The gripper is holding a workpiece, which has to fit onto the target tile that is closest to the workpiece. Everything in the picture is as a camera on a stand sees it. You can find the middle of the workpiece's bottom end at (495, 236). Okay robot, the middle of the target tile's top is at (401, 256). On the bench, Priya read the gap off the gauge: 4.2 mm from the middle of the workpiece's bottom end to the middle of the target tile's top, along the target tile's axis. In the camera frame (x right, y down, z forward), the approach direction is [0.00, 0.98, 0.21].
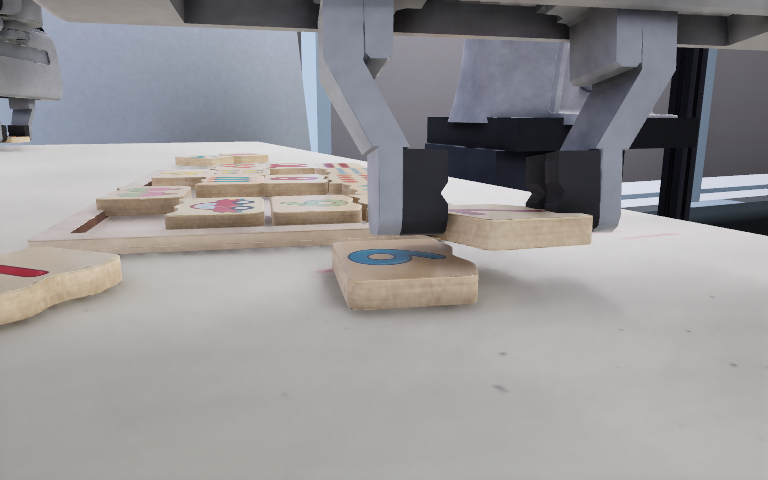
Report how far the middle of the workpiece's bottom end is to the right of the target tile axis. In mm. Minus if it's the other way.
+21

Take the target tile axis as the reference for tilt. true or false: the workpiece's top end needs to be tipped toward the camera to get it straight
true

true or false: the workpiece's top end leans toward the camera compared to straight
false

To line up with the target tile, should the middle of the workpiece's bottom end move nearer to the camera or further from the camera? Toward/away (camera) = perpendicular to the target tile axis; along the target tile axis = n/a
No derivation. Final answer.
nearer

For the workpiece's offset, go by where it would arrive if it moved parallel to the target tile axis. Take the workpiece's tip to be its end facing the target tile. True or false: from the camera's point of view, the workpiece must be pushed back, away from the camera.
False

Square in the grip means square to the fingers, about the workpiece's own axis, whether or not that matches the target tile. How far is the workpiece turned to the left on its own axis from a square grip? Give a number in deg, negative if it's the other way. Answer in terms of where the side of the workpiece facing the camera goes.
-16

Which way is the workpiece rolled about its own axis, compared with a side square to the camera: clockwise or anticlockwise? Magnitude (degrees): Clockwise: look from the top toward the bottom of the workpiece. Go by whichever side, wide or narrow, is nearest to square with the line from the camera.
36° anticlockwise

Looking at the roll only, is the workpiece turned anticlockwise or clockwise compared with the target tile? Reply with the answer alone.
anticlockwise

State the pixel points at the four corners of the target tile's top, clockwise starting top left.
(329, 241), (439, 237), (490, 274), (348, 281)

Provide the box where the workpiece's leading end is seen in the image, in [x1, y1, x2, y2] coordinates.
[403, 226, 603, 251]

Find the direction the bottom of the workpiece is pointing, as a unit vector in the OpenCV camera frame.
[-0.01, 0.99, 0.13]

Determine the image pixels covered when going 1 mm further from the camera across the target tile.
1.1

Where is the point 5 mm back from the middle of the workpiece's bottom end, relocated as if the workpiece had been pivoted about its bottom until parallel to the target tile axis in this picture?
(496, 214)

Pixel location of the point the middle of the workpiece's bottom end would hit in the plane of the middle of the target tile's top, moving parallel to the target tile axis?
(494, 254)

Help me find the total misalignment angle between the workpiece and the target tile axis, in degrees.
5
